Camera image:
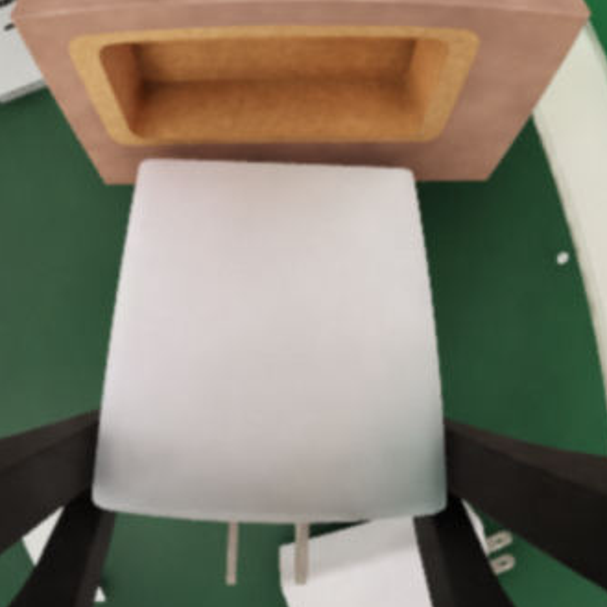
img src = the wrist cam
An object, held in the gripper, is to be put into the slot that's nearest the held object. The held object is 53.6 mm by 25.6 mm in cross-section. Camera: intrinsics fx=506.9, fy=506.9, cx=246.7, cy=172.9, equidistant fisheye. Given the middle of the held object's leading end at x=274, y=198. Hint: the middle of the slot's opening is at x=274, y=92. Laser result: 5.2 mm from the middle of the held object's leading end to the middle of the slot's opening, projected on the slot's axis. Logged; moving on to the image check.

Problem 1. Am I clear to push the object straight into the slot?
No. Swing the object's tail end 5.3 degrees farther from the camera, pivoting on its leading end. Roll it 3.7 degrees counterclockwise, as seen from its tail end. Move the object 2.85 cm closer to the camera. Then slide it straight in.
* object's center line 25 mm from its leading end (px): x=273, y=313
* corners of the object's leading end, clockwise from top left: x=137, y=157, x=416, y=168, x=385, y=231, x=155, y=222
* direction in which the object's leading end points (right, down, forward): [0.04, -0.82, 0.57]
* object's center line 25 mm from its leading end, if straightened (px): x=275, y=317
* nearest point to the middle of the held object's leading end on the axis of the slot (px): x=275, y=118
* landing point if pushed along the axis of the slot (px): x=274, y=176
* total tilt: 5.4 degrees
